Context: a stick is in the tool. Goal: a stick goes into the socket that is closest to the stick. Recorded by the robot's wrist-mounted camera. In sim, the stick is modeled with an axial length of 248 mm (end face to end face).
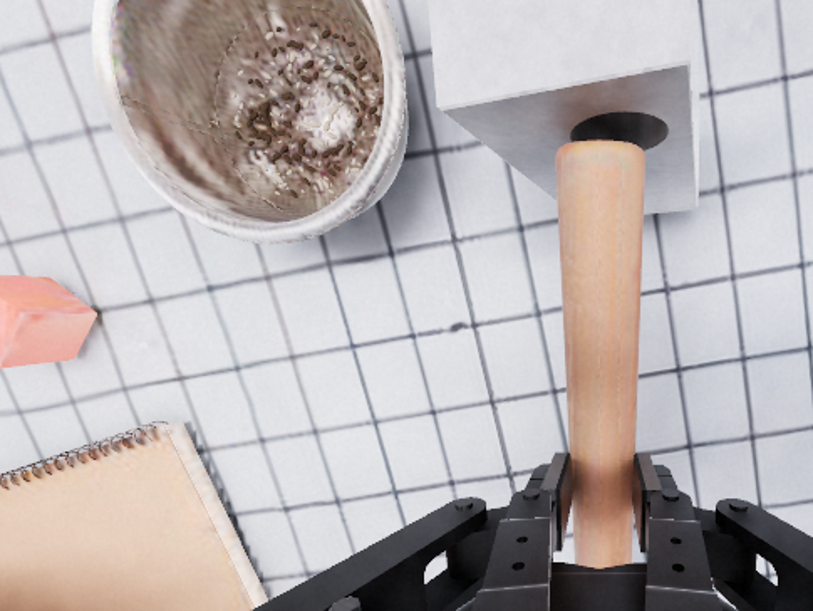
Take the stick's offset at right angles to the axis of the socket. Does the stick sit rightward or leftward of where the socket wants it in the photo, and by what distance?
Leftward, 6 mm
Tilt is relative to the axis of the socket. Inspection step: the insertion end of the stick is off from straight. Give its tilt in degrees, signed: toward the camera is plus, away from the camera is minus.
13°
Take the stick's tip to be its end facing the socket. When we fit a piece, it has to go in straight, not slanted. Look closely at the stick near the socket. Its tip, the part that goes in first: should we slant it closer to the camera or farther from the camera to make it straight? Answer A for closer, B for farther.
B
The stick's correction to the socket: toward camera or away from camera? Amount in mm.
Away from camera, 5 mm.
